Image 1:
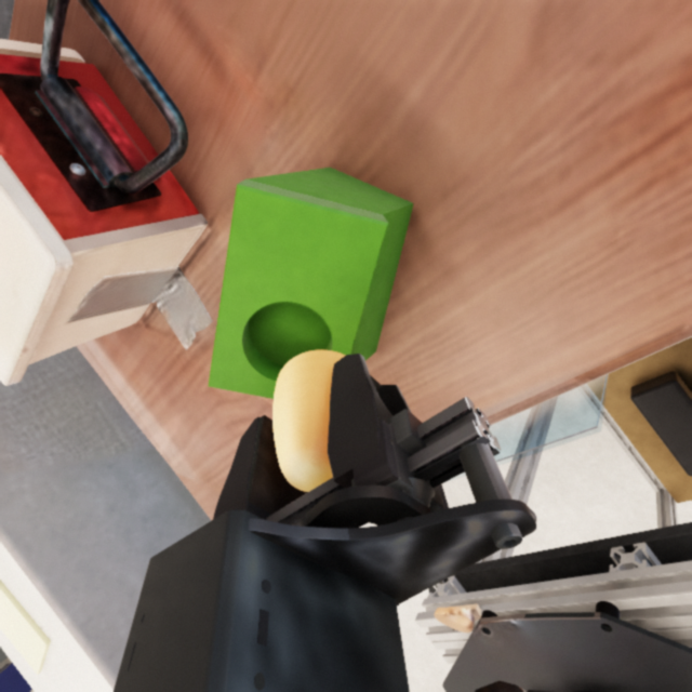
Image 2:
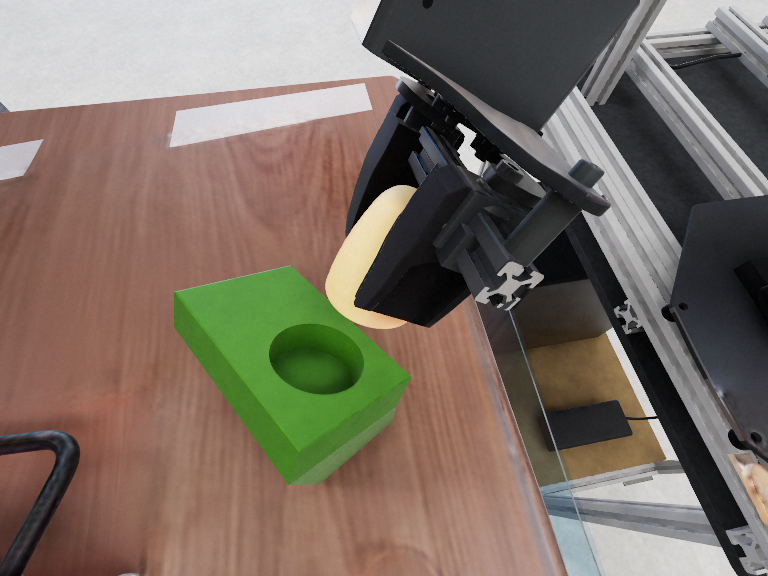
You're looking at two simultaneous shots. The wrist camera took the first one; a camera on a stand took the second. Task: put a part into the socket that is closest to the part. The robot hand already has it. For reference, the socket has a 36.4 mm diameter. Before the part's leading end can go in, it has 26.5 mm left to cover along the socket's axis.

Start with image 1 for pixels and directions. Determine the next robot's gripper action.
Tilt the part's tail end 6 deg to the right and 4 deg nearer to the camera, pivoting on its leading end. Move the part 16 mm to the left and 5 mm nearer to the camera. Then push it straight in.
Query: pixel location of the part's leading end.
[324, 390]
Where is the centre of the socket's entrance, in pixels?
[287, 343]
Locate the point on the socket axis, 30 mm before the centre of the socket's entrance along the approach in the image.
[281, 380]
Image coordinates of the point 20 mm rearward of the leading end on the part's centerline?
[318, 425]
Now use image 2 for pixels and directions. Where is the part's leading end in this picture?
[370, 294]
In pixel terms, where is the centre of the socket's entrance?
[318, 355]
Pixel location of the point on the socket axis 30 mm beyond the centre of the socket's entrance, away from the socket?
[336, 294]
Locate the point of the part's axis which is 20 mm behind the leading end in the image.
[387, 253]
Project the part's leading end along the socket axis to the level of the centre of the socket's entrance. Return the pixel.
[352, 345]
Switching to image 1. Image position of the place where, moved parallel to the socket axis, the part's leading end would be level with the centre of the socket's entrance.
[324, 357]
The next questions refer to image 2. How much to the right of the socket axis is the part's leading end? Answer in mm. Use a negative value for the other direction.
12
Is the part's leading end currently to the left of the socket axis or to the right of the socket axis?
Right
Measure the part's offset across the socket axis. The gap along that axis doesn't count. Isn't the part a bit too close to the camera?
No
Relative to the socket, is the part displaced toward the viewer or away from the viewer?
Away from the viewer
